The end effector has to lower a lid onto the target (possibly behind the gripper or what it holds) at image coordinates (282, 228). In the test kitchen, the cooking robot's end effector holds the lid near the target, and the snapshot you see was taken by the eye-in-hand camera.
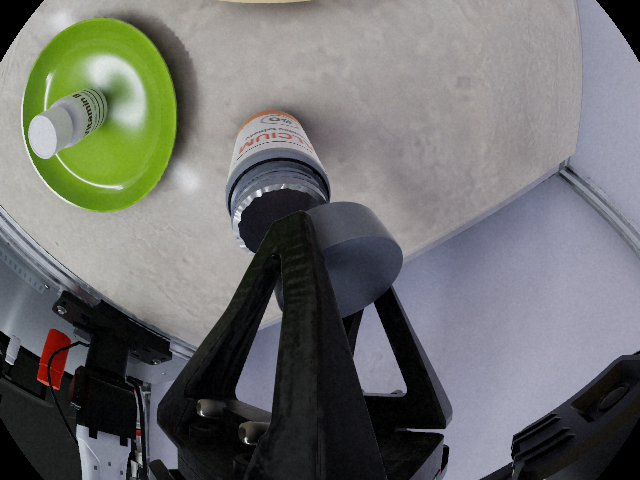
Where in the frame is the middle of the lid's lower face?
[327, 252]

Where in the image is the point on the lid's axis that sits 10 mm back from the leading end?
[336, 271]

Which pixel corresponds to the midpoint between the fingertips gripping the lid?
[335, 246]

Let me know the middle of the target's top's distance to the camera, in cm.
10.2 cm

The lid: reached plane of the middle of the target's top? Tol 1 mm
No

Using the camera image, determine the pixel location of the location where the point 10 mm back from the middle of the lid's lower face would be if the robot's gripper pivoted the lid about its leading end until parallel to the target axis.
[333, 271]

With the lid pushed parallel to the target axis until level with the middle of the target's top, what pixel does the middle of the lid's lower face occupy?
[321, 236]

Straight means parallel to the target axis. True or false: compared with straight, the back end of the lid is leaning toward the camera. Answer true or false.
false

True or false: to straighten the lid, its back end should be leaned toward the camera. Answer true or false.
true

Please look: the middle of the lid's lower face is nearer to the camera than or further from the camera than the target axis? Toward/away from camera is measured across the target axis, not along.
Further

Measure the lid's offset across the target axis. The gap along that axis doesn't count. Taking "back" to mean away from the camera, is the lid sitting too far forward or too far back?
too far back

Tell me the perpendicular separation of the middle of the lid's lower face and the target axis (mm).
17.7
